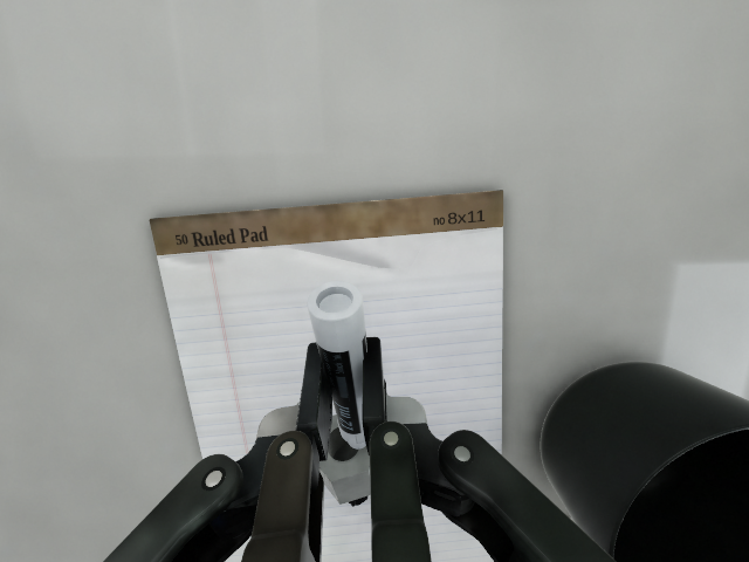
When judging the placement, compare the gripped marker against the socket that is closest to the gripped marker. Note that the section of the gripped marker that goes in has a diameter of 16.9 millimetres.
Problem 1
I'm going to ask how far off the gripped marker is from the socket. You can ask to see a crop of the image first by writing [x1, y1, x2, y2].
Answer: [300, 340, 420, 460]
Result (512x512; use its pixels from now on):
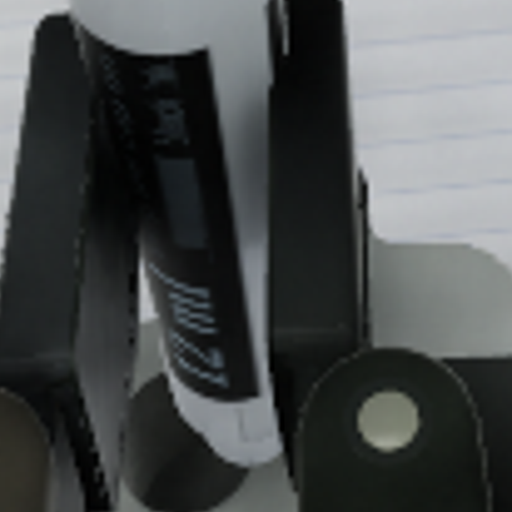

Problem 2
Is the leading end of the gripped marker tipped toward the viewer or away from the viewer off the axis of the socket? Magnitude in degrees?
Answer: 0.7 degrees toward

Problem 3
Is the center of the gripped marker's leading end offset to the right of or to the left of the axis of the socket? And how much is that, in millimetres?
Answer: 8 mm right

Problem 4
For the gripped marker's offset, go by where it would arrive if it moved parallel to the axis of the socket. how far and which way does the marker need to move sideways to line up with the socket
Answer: 8 mm left
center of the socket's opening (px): x=186, y=438
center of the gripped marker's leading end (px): x=250, y=414
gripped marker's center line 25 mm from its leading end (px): x=234, y=322
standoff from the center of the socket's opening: 3 mm
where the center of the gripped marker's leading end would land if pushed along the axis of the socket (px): x=252, y=425
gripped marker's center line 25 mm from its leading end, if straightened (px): x=234, y=324
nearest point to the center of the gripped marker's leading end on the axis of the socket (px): x=183, y=427
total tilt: 0.7 degrees
